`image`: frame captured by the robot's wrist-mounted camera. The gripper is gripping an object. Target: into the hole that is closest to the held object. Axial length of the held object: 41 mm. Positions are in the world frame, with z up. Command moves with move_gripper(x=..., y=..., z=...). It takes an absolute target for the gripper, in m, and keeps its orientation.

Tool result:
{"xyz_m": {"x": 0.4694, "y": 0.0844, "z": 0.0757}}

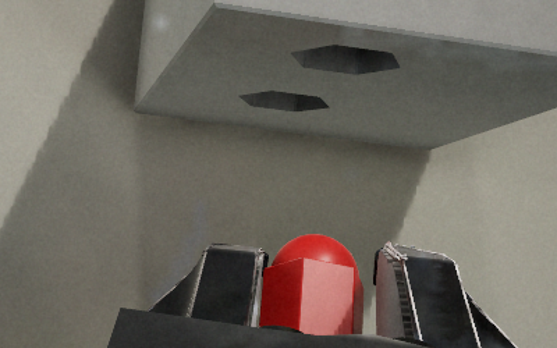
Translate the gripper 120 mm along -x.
move_gripper(x=0.3494, y=0.0844, z=0.0757)
